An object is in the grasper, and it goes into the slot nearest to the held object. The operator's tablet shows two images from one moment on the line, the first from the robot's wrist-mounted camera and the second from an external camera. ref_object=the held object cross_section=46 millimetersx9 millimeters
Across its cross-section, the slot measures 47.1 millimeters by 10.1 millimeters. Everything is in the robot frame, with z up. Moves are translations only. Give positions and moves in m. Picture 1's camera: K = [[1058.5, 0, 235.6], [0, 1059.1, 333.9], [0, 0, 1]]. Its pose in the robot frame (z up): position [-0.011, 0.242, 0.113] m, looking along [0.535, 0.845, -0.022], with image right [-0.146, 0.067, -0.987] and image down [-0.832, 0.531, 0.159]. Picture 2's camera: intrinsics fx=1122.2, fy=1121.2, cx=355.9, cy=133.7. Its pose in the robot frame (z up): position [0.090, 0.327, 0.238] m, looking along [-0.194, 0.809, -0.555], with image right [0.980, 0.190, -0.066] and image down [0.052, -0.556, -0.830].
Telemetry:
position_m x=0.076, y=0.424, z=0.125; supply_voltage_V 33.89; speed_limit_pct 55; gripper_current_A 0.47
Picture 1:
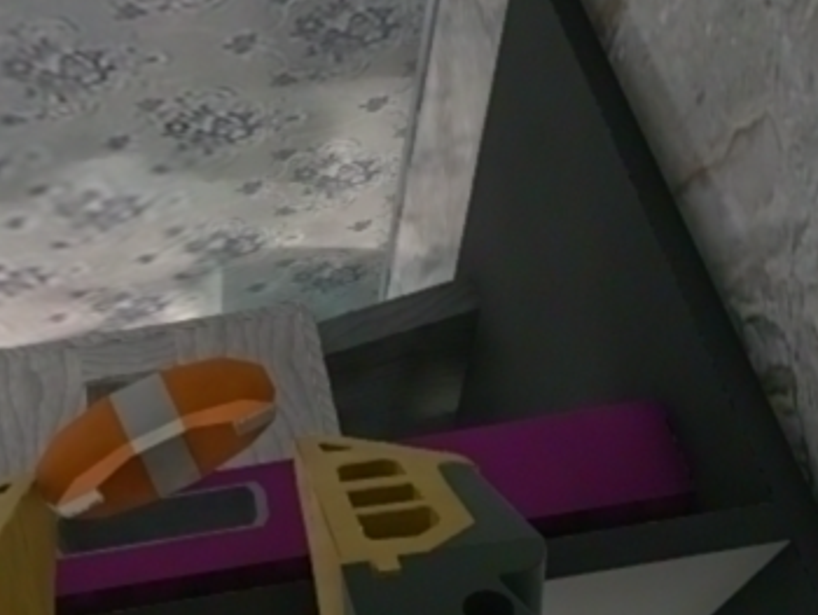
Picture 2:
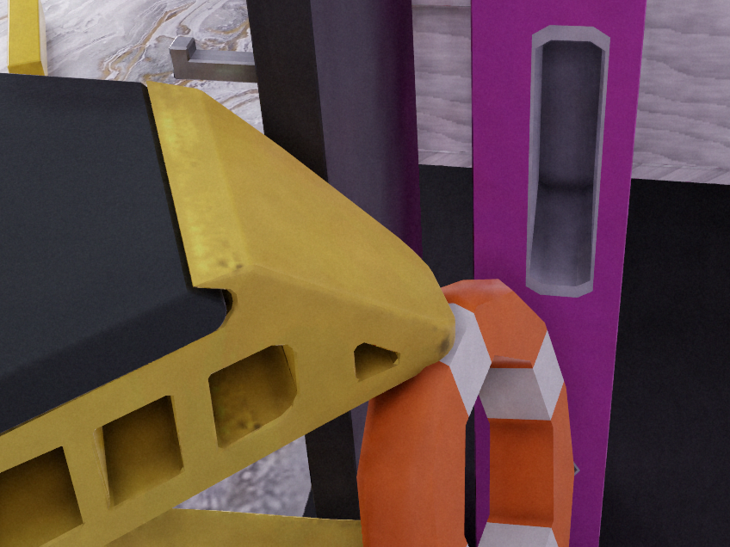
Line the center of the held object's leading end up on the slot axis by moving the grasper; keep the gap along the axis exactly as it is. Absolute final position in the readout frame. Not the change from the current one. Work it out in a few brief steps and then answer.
Now at x=0.076, y=0.424, z=0.125
Move by x=0.004, y=0.000, z=0.007
x: 0.076 + 0.004 = 0.080
y: 0.424 + 0.000 = 0.424
z: 0.125 + 0.007 = 0.132
Answer: x=0.080, y=0.424, z=0.132
